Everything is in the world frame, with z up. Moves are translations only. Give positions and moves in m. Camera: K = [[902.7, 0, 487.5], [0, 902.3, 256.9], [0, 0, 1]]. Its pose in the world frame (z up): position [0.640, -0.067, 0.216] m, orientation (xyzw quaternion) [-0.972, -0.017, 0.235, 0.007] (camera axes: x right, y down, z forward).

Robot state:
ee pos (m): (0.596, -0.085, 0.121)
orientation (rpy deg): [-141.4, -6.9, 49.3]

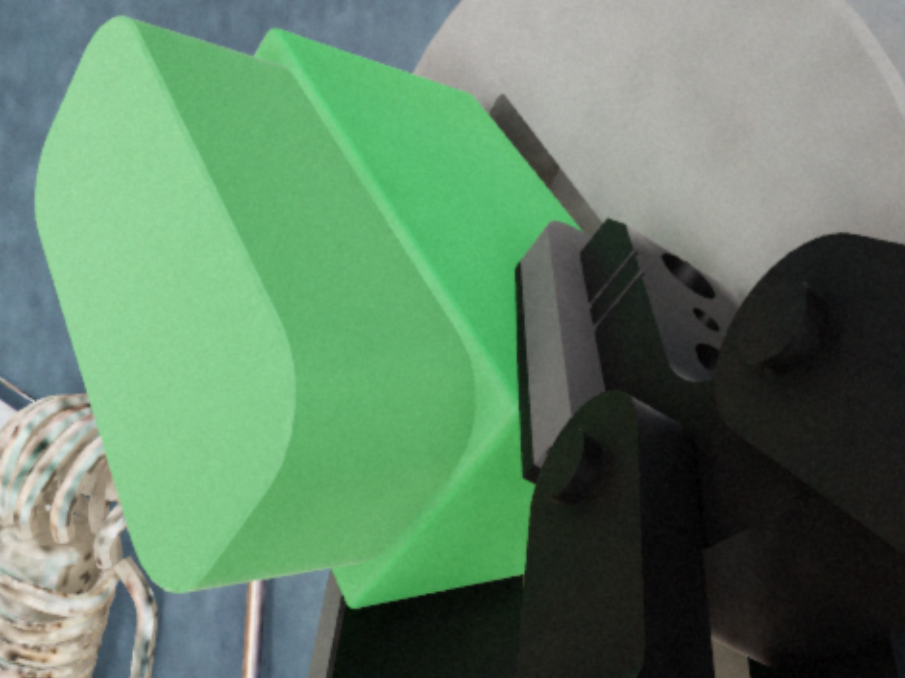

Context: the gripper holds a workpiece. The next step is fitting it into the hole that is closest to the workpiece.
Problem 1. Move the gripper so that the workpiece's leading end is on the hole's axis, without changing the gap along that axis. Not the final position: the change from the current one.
(0.000, -0.002, 0.000)
